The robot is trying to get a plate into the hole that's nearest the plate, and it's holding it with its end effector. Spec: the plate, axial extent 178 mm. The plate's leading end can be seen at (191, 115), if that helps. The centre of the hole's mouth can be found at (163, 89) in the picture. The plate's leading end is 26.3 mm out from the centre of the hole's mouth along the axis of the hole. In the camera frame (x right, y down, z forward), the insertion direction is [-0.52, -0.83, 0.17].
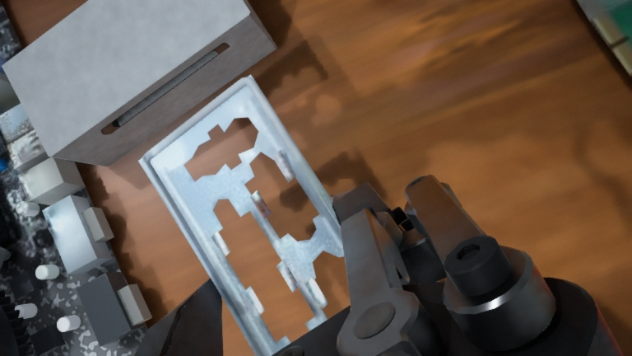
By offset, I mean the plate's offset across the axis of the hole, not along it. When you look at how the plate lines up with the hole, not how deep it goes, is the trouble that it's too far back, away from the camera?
No
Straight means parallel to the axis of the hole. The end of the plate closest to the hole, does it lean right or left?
It leans left.
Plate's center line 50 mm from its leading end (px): (267, 235)
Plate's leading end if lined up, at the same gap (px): (194, 143)
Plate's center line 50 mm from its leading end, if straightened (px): (263, 238)
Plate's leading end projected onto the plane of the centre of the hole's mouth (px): (156, 55)
